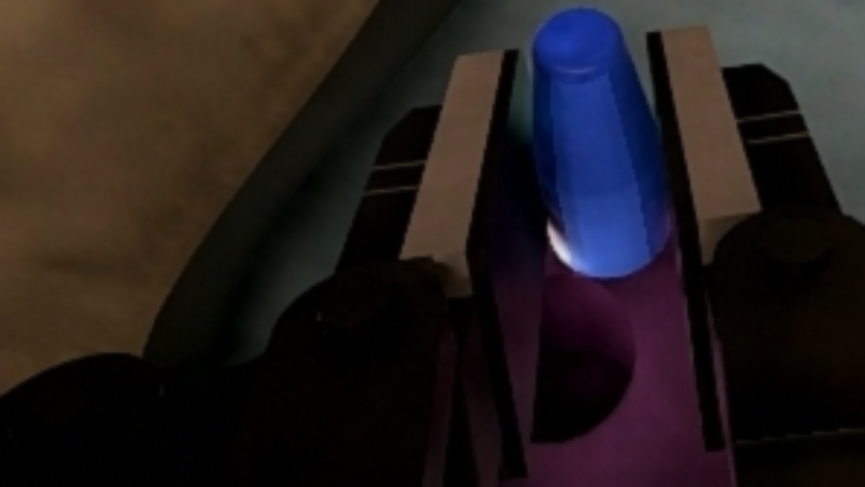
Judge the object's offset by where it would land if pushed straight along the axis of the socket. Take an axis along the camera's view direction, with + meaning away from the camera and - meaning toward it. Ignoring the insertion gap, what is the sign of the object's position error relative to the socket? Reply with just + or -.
+
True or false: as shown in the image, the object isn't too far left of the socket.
True
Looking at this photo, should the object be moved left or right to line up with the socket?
It should be moved left.
